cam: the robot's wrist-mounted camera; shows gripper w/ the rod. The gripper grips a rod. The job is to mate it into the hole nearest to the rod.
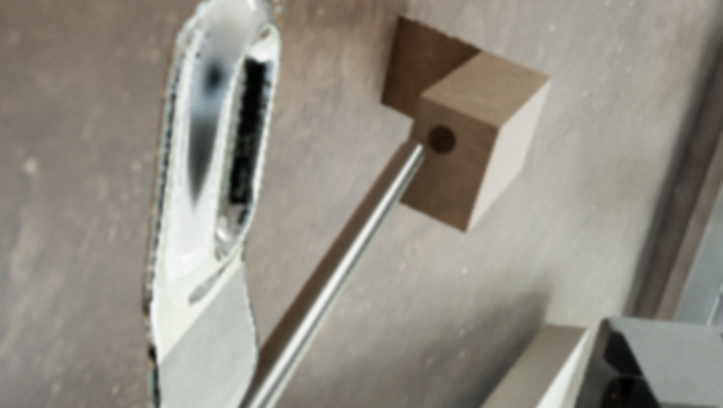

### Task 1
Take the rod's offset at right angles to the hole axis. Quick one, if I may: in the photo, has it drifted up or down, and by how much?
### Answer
Up, 1.6 mm

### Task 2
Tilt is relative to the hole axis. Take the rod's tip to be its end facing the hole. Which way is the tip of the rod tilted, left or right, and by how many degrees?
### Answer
Left, 7.5 degrees

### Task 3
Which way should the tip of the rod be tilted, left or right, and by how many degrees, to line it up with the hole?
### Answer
Right, 7.5 degrees

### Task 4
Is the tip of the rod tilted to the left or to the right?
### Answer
The tip is tilted to the left.

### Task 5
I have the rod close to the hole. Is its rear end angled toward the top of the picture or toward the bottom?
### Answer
Bottom

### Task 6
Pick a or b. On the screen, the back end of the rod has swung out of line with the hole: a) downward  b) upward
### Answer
a

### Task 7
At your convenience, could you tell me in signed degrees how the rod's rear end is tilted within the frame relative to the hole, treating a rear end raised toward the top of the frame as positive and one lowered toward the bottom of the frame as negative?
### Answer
-4.1°

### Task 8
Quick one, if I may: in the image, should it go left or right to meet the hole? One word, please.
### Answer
right

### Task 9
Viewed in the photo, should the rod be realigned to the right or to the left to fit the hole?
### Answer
Right

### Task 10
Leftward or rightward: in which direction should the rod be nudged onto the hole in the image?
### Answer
Rightward
